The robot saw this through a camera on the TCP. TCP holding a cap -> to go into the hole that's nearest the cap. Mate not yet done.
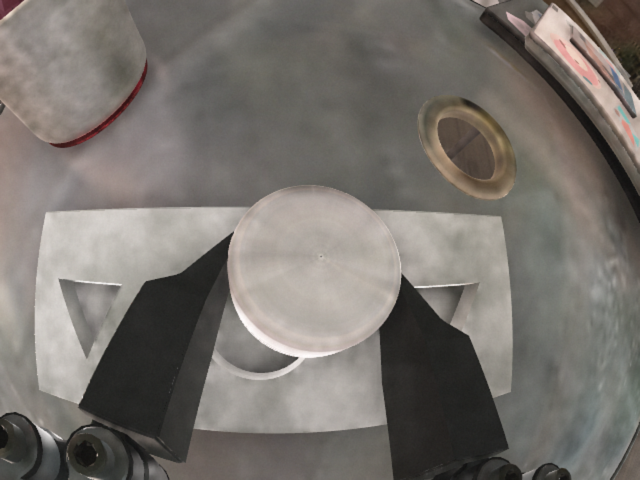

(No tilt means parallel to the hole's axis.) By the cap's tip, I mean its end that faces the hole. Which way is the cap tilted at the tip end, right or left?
Left
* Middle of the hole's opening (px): (256, 320)
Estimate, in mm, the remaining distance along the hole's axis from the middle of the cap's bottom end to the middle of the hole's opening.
Hard to tell when looking along the axis: roughly 19 to 30 mm. A look from the side would help.
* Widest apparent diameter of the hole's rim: 122 px
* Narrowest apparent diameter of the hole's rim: 118 px
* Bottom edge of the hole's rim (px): (256, 380)
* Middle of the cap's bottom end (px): (307, 281)
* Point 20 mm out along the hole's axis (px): (249, 323)
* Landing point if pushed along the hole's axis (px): (302, 286)
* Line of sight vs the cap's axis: 19.9°
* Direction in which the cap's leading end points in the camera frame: [-0.21, 0.43, 0.88]
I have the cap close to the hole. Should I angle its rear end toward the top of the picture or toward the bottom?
Bottom
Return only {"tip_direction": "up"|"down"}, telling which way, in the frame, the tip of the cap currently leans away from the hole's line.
{"tip_direction": "down"}
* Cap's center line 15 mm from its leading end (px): (317, 262)
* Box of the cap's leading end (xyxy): [230, 215, 377, 357]
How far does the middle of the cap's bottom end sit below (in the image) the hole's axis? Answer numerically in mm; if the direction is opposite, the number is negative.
-12.4
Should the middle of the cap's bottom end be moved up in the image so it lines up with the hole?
No
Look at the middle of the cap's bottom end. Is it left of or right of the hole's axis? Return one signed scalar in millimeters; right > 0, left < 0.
16.1
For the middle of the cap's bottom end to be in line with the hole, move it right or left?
Left
